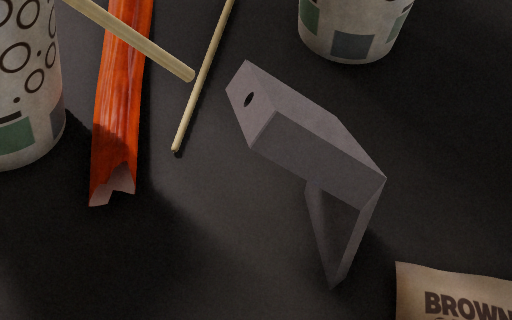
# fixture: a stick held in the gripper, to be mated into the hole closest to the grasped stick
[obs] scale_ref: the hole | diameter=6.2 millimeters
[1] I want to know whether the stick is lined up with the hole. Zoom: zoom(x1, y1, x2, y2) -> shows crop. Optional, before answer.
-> zoom(80, 0, 270, 190)
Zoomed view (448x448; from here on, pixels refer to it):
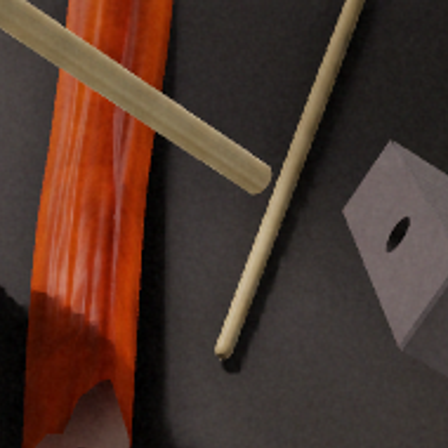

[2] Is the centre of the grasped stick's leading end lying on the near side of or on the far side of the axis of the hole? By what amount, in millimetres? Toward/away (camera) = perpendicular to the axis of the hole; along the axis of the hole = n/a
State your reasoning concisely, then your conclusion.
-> Leading end at (263, 182), hole at (397, 234)
Gap along the axis ≈ 21.5 mm
Pushed straight in, it lands at (385, 254)
Its miss has a component of 0.5 px to the far side
Scale that way ≈ 2.17 px/mm
Offset = 0.5 / 2.17 = 0.2 mm
Answer: Far side, 0.2 mm

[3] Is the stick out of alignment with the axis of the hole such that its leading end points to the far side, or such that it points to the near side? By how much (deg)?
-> Far side, 10°

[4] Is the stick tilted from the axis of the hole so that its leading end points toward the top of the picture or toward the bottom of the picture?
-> Down
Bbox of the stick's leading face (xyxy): [252, 167, 274, 196]
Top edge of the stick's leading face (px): (272, 168)
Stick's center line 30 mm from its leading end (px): (87, 64)
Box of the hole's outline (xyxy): [385, 216, 409, 252]
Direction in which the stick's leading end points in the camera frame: [0.72, 0.44, 0.54]
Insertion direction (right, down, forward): [0.81, 0.45, 0.38]
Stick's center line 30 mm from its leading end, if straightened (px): (75, 70)
